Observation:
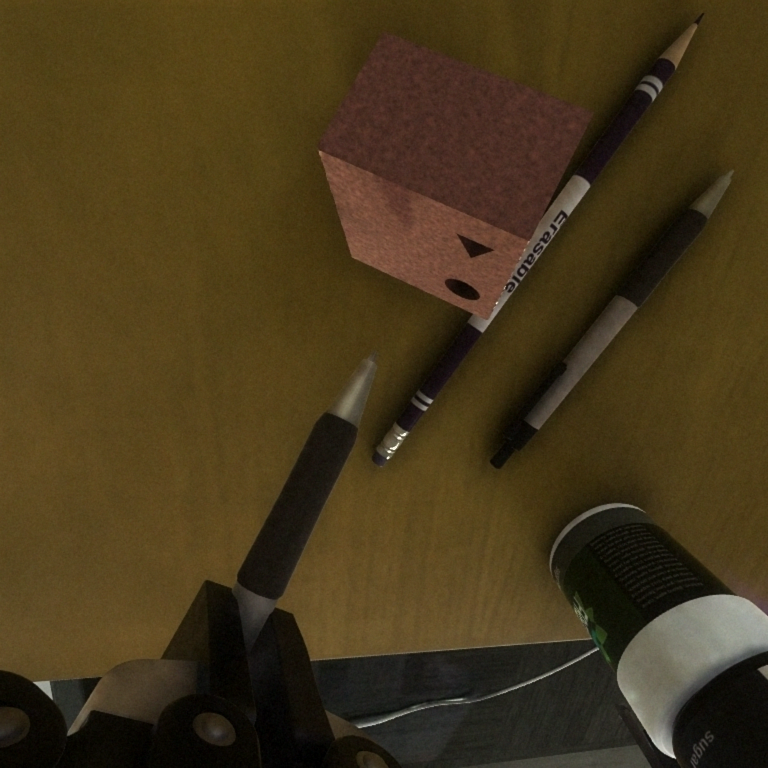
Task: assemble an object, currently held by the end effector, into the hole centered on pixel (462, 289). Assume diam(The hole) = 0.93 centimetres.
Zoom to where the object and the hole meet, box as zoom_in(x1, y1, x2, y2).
zoom_in(220, 200, 520, 500)
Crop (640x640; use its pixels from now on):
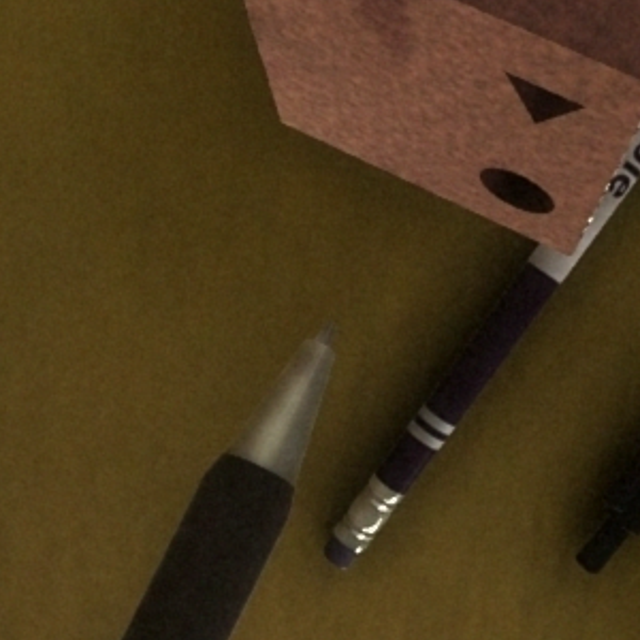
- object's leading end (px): [332, 323]
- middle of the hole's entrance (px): [516, 191]
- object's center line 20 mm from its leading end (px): [253, 484]
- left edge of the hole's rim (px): [480, 172]
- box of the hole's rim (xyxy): [479, 168, 554, 213]
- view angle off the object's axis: 71°
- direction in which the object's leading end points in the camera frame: [0.41, -0.87, 0.27]
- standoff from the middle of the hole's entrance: 23.4 mm
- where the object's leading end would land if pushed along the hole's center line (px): [426, 144]
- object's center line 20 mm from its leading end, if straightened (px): [247, 482]
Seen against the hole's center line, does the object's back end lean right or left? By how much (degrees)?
2° right
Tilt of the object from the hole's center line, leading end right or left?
left
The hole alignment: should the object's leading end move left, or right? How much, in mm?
11.6 mm right
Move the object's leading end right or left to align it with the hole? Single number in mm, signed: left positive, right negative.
-11.6
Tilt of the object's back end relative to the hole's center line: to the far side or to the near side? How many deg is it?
9° to the near side
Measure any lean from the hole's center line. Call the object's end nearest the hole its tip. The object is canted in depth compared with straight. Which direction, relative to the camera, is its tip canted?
Away from the camera
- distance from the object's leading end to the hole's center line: 11.6 mm
